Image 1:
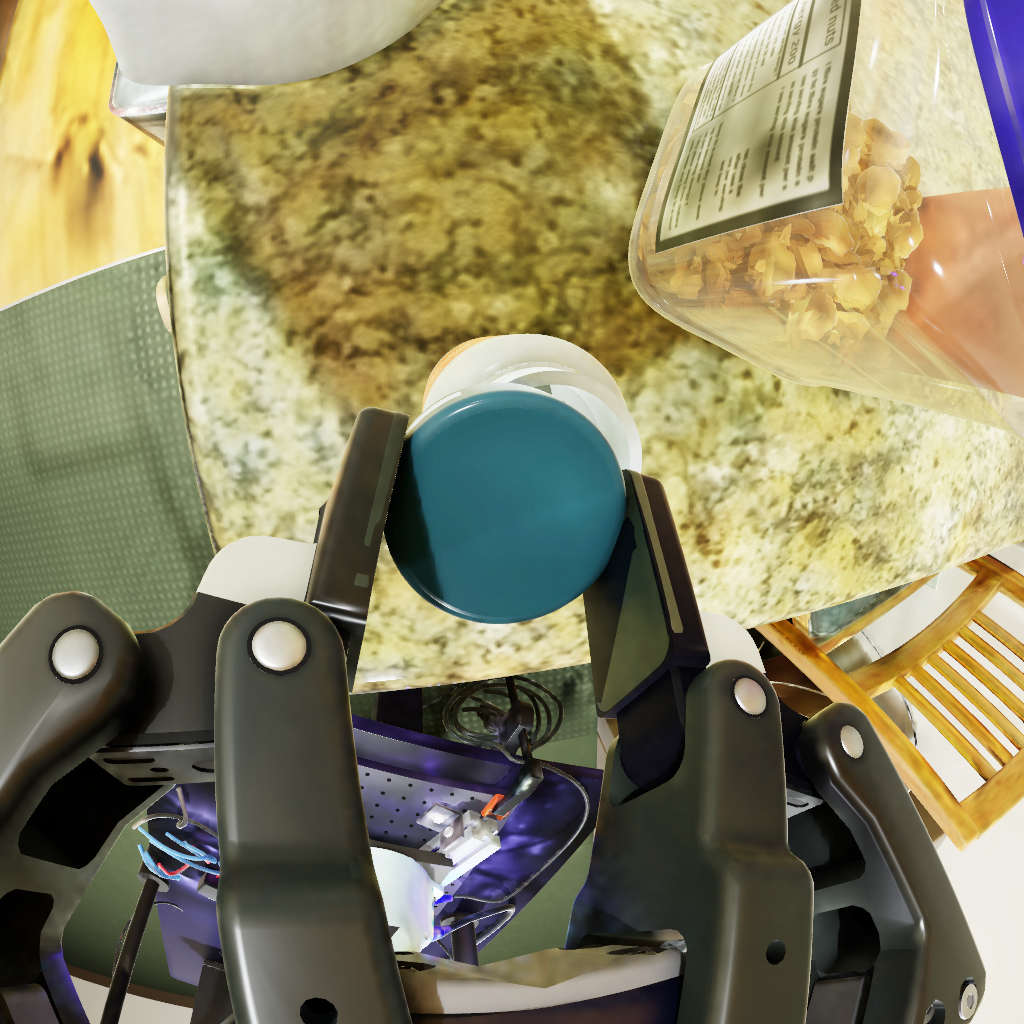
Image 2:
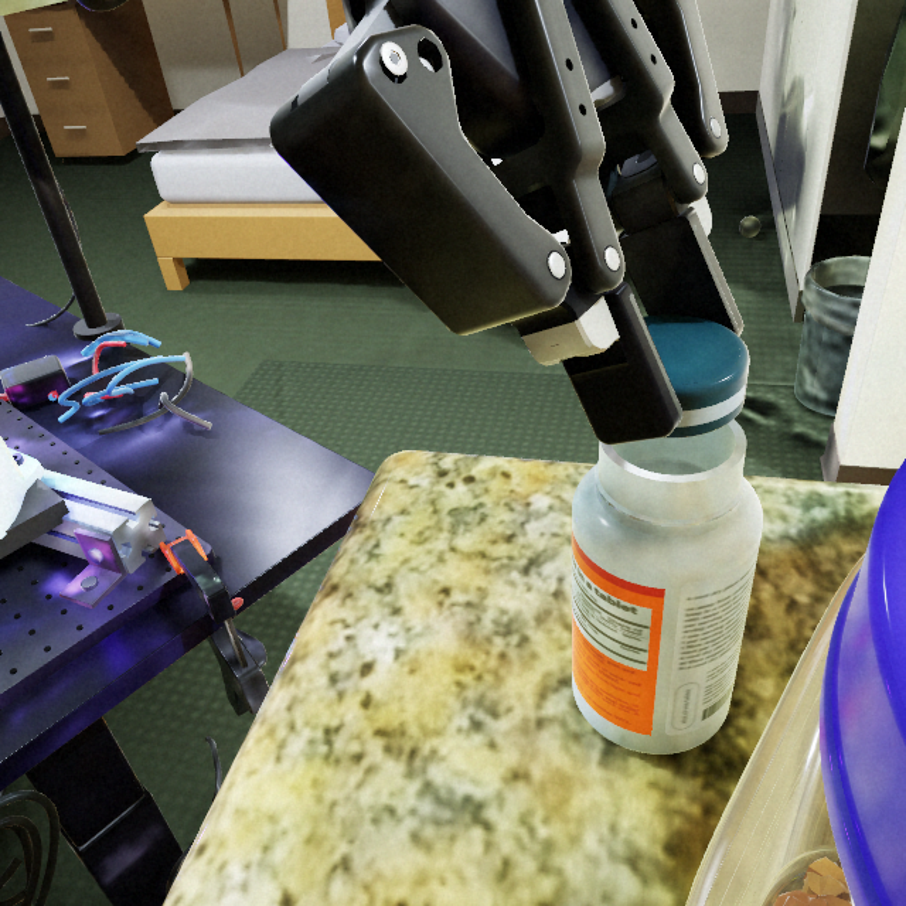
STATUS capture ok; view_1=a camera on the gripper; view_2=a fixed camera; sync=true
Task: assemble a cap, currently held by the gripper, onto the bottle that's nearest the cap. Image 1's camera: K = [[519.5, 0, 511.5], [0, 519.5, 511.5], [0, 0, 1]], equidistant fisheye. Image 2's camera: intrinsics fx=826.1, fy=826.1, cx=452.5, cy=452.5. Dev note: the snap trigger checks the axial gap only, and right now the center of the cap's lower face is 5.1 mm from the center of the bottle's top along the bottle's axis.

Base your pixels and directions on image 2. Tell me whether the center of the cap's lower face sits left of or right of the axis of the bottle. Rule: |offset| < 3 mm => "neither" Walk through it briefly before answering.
Leading end at (666, 395), bottle at (671, 436)
Gap along the axis ≈ 5.1 mm
Pushed straight on, it lands at (664, 411)
Its miss has a component of 8.7 px left
Scale that way ≈ 3.98 px/mm
Offset = 8.7 / 3.98 = 2.2 mm
Answer: neither
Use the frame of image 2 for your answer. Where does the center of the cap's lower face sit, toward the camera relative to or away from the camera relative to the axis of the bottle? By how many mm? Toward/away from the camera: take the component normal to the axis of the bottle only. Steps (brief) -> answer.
Image 2: leading end at (666, 395), bottle at (671, 436)
Image 1: leading end at (497, 492), bottle at (552, 467)
Let g be the gap along the axis, d the offset away from image 2's camera, and s the offset to the right in image 2
s ≈ -2.2 mm
In image 2 it looks 10.7 mm out along the axis: 0.81 g + 0.59 d = 10.7
In image 1 it looks -3.6 mm out along the axis: 0.33 g - 0.61 d - 0.72 s = -3.6
Solving: g = 5.0 mm, d = 11.2 mm
Answer: away, 11.2 mm
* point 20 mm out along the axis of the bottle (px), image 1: (583, 499)
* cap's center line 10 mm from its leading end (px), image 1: (505, 511)
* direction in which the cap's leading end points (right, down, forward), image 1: [-0.16, -0.33, 0.93]
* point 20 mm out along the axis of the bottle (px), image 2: (677, 369)
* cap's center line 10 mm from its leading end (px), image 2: (668, 362)
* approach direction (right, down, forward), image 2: [0.09, 0.80, 0.60]
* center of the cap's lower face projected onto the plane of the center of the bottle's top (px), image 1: (494, 484)
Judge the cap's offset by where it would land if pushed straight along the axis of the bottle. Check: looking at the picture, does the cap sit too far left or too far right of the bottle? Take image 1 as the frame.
Too far left
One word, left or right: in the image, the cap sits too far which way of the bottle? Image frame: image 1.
left
